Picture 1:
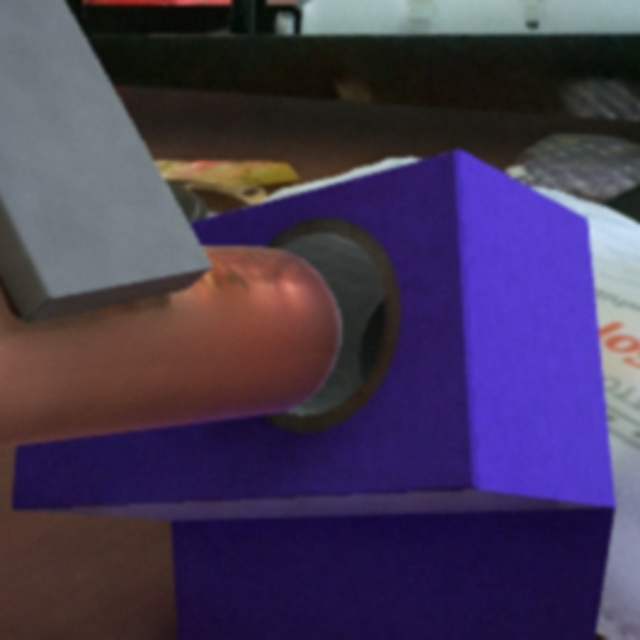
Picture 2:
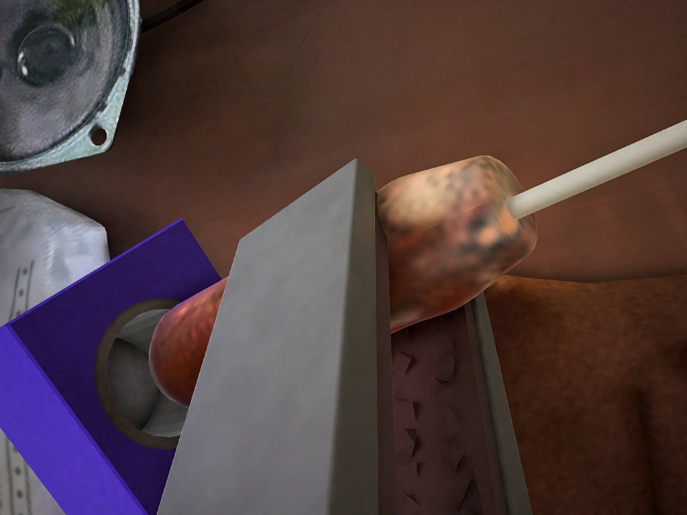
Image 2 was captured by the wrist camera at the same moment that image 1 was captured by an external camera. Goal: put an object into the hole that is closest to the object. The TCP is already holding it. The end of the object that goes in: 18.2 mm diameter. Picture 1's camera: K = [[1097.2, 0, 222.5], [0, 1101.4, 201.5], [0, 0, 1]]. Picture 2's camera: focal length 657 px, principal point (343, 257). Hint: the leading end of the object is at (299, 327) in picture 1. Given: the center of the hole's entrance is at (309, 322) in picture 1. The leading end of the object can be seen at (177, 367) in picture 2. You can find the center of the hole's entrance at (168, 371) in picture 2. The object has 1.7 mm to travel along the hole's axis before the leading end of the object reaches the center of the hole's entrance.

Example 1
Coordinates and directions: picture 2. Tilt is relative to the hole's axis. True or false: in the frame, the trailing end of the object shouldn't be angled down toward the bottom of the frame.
False
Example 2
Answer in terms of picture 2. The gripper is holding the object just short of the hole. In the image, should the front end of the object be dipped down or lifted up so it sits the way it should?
up
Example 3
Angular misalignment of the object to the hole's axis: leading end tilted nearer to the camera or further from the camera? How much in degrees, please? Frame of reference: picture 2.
Nearer, 11 degrees
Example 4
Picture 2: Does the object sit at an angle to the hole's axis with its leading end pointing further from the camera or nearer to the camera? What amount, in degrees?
Nearer, 11 degrees
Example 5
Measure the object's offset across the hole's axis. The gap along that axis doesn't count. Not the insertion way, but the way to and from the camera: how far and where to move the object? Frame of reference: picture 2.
0.9 mm closer to the camera
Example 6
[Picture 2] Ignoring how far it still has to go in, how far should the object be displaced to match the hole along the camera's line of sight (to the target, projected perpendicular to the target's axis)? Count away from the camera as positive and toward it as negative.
-0.9 mm
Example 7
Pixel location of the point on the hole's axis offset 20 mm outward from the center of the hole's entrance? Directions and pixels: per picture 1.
(191, 288)
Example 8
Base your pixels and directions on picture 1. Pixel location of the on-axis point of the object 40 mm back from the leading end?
(32, 347)
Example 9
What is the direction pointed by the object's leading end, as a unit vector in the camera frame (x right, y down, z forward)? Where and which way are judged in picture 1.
[0.64, 0.04, 0.77]
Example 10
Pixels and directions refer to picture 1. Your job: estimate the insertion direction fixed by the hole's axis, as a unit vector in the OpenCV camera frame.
[0.67, 0.25, 0.70]
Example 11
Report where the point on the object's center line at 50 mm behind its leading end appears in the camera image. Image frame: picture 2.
(424, 249)
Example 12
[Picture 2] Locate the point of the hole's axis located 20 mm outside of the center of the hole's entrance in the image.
(235, 351)
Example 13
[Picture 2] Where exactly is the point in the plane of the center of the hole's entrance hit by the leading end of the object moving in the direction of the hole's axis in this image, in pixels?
(172, 369)
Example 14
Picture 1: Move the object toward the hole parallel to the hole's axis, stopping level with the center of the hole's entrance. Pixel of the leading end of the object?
(308, 329)
